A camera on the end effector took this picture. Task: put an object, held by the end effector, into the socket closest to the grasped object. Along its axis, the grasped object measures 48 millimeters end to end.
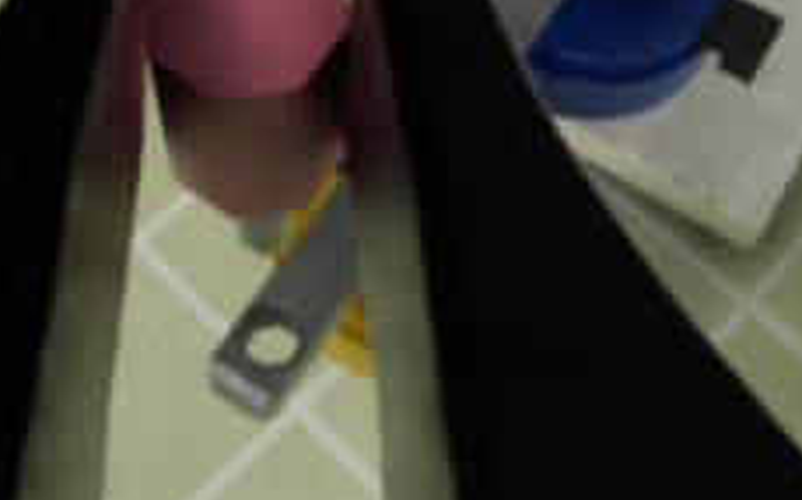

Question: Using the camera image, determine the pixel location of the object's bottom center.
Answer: [265, 246]
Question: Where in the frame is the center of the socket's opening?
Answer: [272, 335]
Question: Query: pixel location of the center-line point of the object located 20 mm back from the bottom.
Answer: [258, 163]
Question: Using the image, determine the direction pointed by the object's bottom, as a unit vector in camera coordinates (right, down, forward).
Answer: [0.04, 0.55, 0.83]
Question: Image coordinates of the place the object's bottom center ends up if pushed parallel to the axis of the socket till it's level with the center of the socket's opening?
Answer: [270, 340]
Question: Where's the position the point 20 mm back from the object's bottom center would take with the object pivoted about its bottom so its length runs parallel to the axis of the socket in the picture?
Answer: [261, 159]
